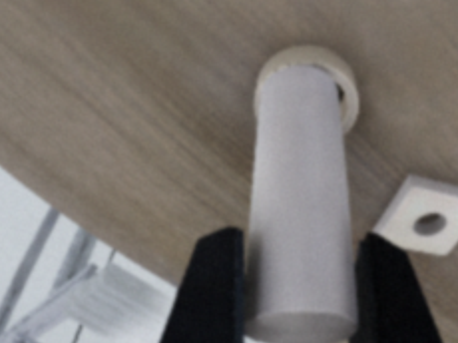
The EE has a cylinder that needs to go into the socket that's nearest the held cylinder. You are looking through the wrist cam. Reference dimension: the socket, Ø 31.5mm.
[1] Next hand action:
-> Swing the cylinder's tail end 9.4 degrees toward the viewer, pivoting on its leading end. Move the cylinder 3 mm to the right and 8 mm away from the viewer. Then guide it straight in.
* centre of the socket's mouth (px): (306, 109)
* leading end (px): (299, 95)
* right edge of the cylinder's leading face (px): (338, 95)
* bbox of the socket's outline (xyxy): [264, 72, 348, 142]
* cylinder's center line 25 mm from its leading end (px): (300, 144)
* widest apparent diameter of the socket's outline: 84 px
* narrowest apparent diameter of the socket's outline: 70 px
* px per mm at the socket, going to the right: 2.6
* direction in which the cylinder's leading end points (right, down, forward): [-0.01, -0.65, 0.76]
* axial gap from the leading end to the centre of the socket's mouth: 2 mm
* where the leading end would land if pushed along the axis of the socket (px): (299, 92)
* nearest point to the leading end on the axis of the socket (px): (306, 112)
